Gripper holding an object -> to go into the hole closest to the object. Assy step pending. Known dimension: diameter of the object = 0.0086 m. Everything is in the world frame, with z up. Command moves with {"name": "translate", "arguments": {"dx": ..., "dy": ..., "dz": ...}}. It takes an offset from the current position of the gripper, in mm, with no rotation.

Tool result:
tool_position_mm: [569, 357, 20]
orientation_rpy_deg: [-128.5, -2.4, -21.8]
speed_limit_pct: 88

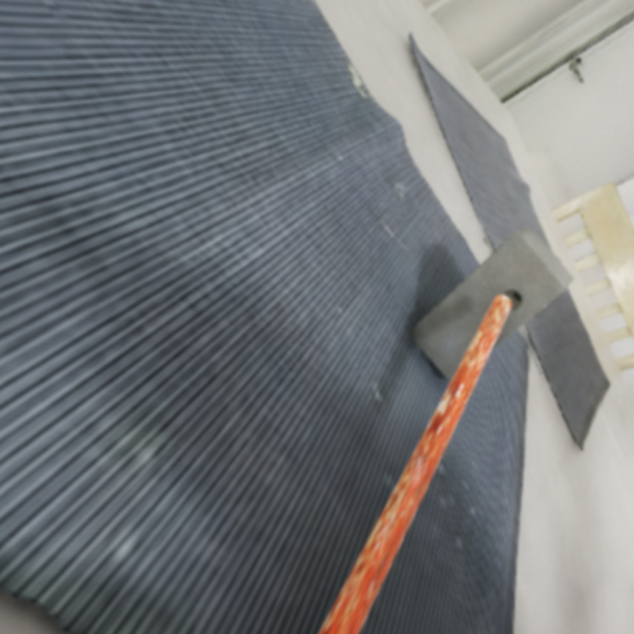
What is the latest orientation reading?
[-128.5, -2.4, -21.8]
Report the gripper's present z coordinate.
20 mm
